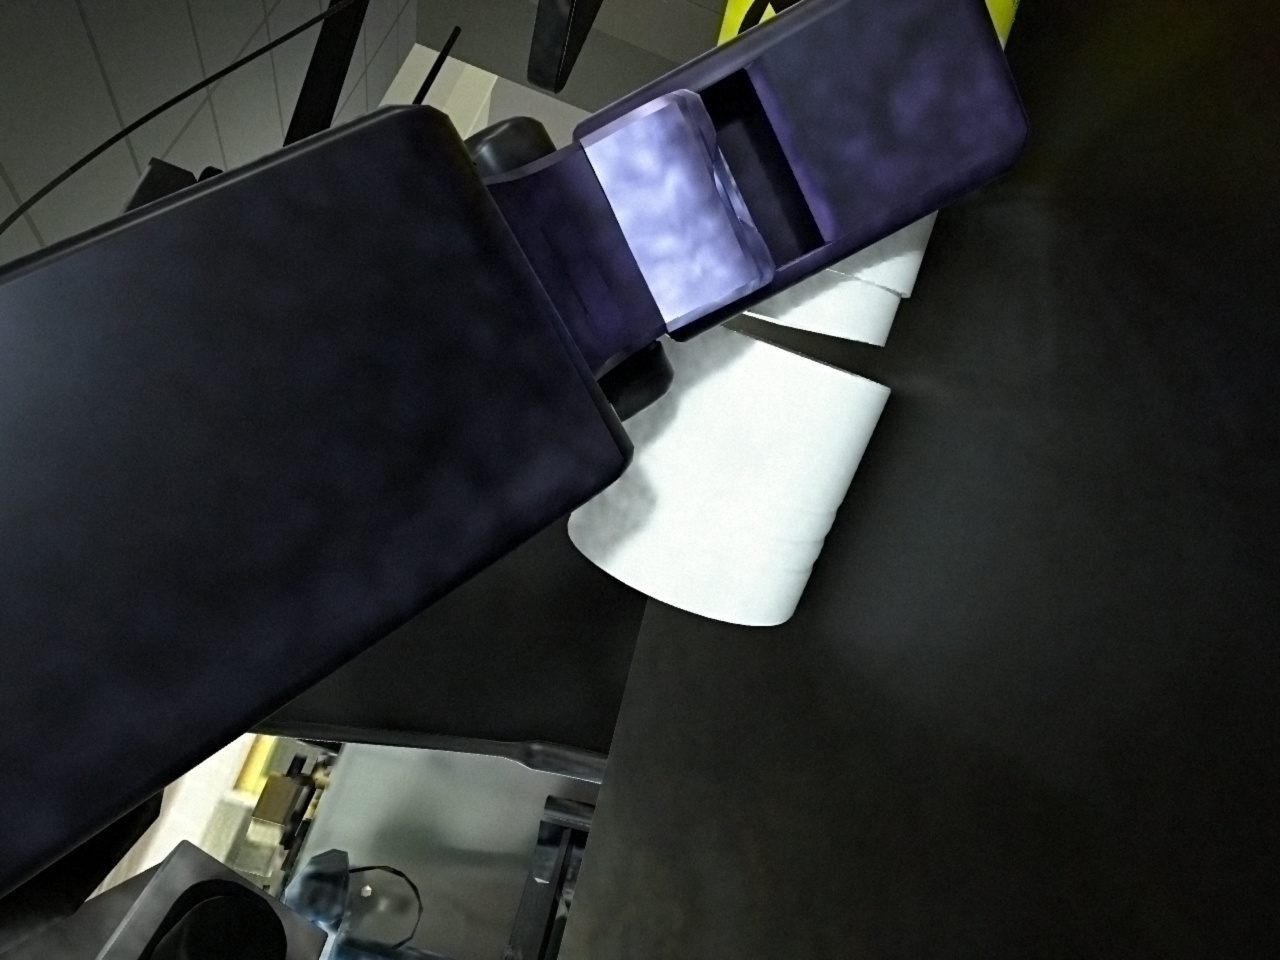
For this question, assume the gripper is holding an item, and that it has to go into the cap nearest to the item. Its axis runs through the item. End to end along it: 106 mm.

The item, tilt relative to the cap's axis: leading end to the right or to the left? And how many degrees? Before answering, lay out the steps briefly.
Leading end at x=779, y=324
10 mm back along its center line: x=803, y=238
If it were straight, that would be at x=812, y=241
The difference has a component of 9.4 px to the left
At about 8.72 px/mm, that's 9.4 / 8.72 = 1.1 mm
Its rear end leans asin(1.1 / 10) = 6° that way, so its leading end points to the right
=> 6° right
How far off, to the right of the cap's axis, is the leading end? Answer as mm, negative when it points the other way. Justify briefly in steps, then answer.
Leading end at x=779, y=324, cap at x=768, y=342
Gap along the axis ≈ 2.4 mm
Pushed straight in, it lands at x=771, y=343
Its miss has a component of 3.1 px to the right
Scale that way ≈ 8.49 px/mm
Offset = 3.1 / 8.49 = 0.4 mm
=> 0.4
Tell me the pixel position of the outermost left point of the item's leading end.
x=679, y=298
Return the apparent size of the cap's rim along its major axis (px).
238
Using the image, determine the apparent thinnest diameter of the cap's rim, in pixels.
4
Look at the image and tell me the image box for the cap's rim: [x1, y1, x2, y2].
[658, 300, 881, 385]
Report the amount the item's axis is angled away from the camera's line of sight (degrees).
90
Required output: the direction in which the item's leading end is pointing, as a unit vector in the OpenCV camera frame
[-0.24, 0.95, 0.22]
